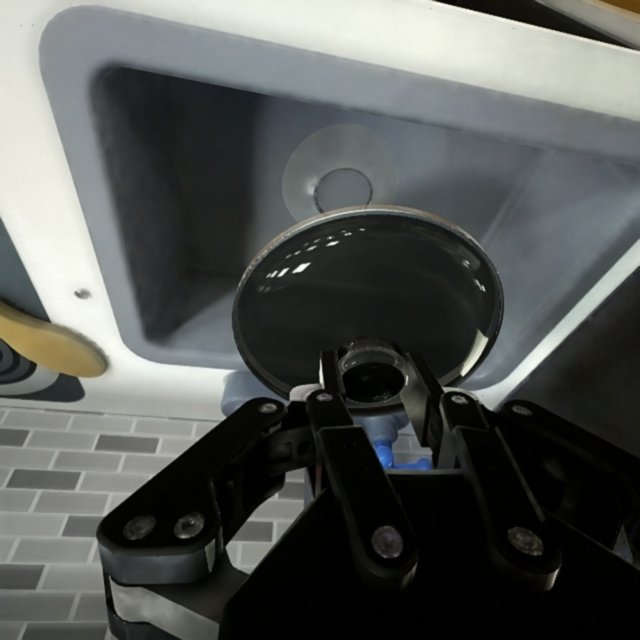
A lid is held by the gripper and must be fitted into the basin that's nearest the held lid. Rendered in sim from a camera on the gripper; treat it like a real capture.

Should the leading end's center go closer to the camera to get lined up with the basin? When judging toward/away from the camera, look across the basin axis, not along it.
Yes
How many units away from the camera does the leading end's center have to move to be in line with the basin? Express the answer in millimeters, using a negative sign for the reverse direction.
-6
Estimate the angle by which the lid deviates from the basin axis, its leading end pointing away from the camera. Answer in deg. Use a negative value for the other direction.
5.2
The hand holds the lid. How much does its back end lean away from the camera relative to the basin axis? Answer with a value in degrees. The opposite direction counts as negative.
-5.2
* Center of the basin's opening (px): [357, 278]
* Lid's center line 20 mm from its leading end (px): [368, 356]
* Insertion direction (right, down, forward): [-0.02, -0.74, 0.67]
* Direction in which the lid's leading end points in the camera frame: [0.00, -0.68, 0.74]
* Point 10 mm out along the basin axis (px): [359, 291]
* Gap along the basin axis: 27 mm
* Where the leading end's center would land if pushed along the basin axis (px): [359, 287]
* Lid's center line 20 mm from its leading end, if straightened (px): [368, 358]
